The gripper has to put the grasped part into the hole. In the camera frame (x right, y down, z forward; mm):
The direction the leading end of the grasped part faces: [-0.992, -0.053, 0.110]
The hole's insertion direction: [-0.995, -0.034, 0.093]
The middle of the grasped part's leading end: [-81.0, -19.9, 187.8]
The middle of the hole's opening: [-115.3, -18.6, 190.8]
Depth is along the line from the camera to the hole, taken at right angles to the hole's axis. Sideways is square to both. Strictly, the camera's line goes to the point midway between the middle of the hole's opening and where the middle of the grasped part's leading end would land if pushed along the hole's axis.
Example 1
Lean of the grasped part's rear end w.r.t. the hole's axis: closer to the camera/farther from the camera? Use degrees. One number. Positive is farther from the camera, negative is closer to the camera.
-1.1

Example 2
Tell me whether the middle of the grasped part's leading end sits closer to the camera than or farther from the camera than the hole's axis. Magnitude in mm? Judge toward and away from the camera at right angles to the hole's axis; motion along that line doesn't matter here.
0 mm

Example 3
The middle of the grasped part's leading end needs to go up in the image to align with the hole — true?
no

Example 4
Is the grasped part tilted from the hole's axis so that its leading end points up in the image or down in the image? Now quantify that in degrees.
1.0 deg up
